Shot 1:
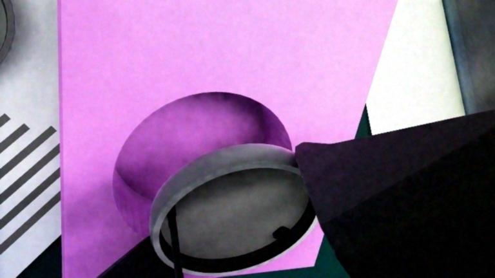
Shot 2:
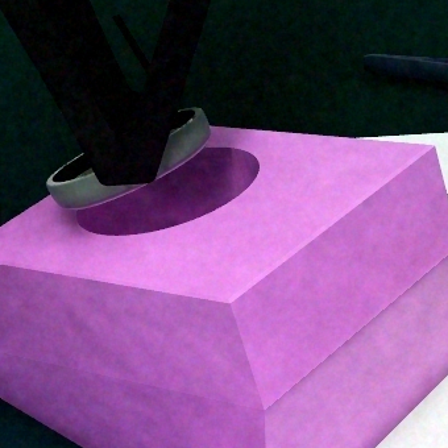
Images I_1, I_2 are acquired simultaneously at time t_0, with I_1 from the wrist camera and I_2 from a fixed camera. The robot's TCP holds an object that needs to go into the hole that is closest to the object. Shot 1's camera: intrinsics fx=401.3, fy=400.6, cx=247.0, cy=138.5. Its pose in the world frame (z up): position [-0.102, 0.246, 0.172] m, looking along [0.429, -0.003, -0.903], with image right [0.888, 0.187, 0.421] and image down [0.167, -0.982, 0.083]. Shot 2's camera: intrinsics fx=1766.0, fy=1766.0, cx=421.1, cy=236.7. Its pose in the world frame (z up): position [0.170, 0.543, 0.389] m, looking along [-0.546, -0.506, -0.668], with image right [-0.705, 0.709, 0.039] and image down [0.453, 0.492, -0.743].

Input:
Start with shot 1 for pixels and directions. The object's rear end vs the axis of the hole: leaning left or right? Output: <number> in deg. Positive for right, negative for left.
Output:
-7
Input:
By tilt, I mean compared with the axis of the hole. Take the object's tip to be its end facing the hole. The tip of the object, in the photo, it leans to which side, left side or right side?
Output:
right
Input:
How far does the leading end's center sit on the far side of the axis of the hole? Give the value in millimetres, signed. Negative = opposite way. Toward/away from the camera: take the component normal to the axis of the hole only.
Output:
5.6
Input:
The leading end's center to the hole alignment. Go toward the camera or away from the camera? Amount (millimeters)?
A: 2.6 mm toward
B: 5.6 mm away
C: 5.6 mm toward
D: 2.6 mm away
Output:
C
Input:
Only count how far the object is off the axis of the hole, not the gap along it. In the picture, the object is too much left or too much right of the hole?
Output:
Too much right
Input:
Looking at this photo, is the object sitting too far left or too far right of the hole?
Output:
It's sitting too far right.
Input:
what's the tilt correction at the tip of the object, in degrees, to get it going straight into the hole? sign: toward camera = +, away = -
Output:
-12°
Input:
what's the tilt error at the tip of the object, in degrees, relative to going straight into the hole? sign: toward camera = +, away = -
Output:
+12°
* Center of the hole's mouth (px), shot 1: (209,178)
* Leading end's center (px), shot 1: (233,201)
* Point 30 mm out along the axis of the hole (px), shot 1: (240,246)
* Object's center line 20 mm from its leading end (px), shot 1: (253,261)
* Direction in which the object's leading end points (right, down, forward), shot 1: [-0.26, -0.64, 0.72]
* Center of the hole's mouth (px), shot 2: (167,189)
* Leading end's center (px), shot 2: (138,174)
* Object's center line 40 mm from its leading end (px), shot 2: (73,45)
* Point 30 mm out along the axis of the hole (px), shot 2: (136,93)
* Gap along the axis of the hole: 7.7 mm
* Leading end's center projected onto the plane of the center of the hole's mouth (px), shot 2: (146,198)
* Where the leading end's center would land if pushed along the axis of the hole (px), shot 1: (226,186)
